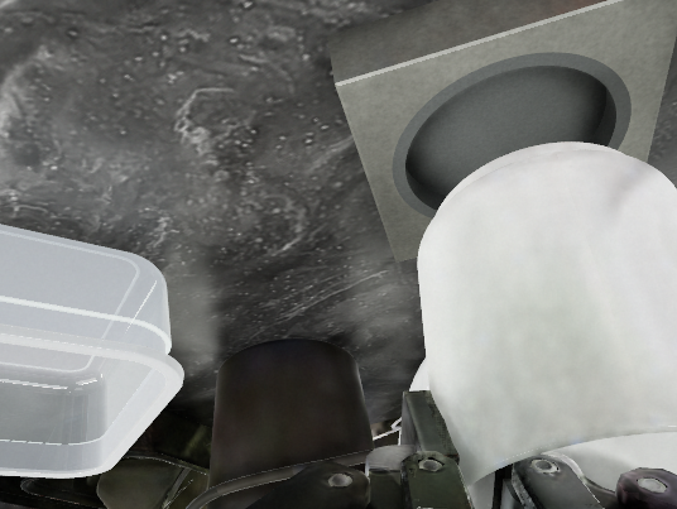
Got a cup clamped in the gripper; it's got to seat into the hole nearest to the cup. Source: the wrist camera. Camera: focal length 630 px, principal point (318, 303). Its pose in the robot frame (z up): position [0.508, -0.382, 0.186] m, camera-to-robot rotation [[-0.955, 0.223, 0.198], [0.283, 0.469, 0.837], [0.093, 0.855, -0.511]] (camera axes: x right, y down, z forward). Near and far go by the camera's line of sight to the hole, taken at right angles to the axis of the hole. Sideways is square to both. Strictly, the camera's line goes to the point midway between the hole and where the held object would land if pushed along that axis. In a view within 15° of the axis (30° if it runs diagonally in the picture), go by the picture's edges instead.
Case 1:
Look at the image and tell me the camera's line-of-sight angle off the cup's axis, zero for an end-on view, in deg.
48

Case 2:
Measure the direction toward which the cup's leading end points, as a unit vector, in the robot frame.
[-0.06, 0.15, -0.99]

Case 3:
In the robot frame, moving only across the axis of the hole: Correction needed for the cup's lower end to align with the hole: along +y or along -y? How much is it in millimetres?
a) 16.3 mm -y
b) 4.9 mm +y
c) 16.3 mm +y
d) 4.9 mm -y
c

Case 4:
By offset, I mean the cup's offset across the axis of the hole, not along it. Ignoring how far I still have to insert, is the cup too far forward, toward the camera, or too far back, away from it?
It's too far forward.

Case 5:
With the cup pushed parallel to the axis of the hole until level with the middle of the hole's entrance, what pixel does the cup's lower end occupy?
(501, 122)

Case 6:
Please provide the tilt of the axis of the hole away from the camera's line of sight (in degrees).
50

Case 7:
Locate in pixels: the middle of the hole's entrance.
(507, 151)

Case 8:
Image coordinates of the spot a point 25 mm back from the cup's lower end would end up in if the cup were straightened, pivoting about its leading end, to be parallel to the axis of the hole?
(560, 293)

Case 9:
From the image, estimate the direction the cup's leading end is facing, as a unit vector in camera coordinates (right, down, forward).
[0.01, -0.79, 0.62]

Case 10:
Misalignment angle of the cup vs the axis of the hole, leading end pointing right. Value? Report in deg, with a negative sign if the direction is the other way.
2

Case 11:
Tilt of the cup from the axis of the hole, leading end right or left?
right

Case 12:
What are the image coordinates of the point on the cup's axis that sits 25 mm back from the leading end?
(554, 287)

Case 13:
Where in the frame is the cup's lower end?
(537, 226)

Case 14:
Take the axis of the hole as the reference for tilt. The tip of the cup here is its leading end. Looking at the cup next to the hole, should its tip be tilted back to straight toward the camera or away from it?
Its tip should be tilted back toward the camera.

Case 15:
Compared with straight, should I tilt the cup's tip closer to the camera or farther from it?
Closer to the camera.
